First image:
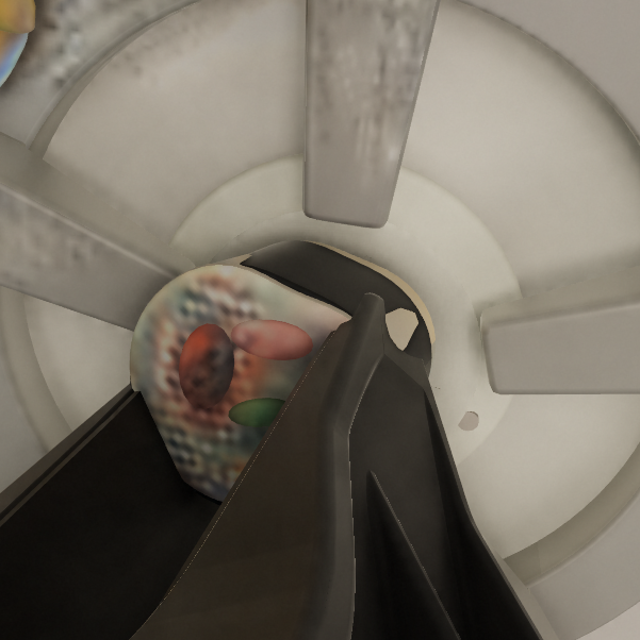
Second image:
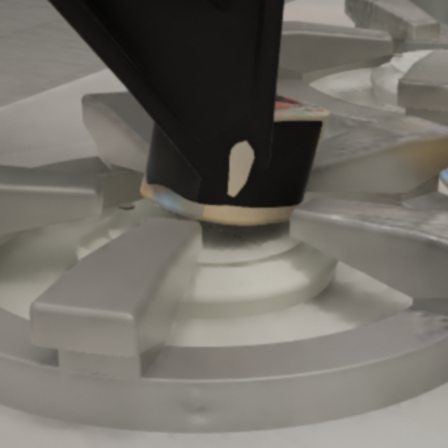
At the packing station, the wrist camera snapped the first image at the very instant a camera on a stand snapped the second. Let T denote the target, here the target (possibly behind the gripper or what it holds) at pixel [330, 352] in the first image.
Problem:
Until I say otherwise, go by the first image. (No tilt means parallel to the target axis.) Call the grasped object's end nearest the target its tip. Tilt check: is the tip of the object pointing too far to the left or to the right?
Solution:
right
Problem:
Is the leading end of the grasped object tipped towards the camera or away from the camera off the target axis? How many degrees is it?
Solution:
1° away
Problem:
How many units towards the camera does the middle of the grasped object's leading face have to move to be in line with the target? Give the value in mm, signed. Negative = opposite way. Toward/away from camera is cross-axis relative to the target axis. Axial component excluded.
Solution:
-2.1
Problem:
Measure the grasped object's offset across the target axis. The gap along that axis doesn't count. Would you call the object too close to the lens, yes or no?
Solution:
Yes
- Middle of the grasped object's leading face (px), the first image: x=327, y=351
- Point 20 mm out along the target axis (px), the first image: x=310, y=420
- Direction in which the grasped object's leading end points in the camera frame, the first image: [0.27, -0.34, 0.90]
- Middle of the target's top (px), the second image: x=209, y=223
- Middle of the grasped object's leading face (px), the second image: x=218, y=207
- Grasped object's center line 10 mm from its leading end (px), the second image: x=223, y=160
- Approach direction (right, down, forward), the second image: [-0.05, 0.89, 0.45]
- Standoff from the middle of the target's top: 4.0 mm
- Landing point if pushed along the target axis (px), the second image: x=218, y=225
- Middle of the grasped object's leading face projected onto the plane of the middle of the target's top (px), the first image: x=331, y=339
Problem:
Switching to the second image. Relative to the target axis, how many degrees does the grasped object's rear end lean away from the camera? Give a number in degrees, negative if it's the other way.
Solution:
7
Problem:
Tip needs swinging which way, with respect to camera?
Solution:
Away from the camera.
